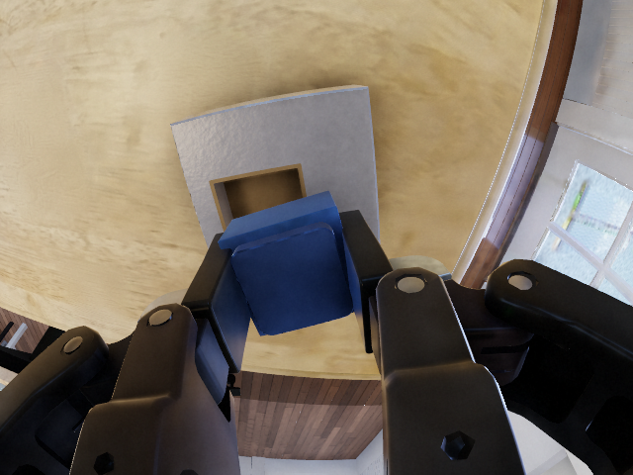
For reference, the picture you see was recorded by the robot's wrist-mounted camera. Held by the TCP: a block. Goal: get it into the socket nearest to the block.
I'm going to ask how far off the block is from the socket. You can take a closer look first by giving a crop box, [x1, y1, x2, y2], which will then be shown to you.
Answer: [180, 140, 430, 390]
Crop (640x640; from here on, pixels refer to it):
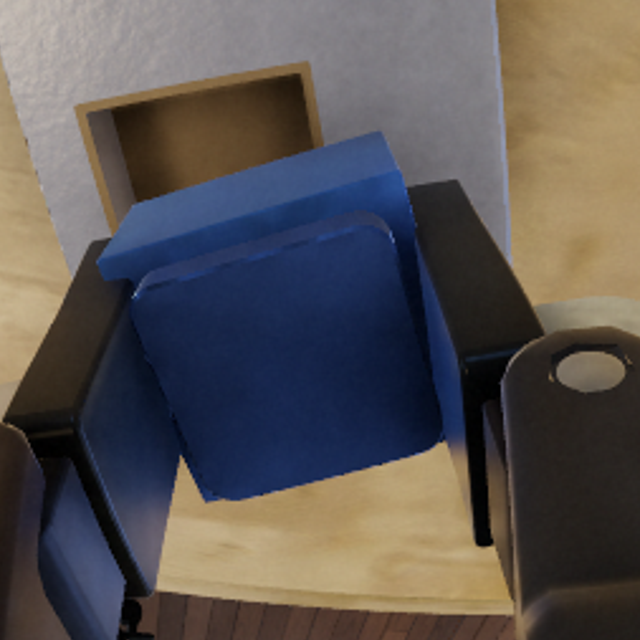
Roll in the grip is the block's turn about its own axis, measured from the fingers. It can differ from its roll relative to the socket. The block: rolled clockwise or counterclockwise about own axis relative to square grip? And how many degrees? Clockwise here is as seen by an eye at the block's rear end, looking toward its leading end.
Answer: 7° counterclockwise
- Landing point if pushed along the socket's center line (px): [290, 189]
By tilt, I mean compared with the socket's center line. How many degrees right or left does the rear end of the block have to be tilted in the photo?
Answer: 2° right.
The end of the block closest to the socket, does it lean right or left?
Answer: It leans right.
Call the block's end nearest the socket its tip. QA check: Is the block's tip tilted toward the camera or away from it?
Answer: The tip is tilted 9° away from the camera.
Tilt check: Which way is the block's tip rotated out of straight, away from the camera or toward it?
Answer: The tip is rotated 9° away from the camera.
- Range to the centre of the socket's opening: 12.6 cm
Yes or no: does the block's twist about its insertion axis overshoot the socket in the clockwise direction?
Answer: No
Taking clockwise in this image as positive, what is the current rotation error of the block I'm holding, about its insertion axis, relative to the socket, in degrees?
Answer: -7°
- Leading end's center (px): [293, 283]
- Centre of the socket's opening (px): [213, 191]
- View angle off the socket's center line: 25°
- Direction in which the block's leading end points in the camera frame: [-0.06, -0.35, 0.94]
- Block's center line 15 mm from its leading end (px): [292, 337]
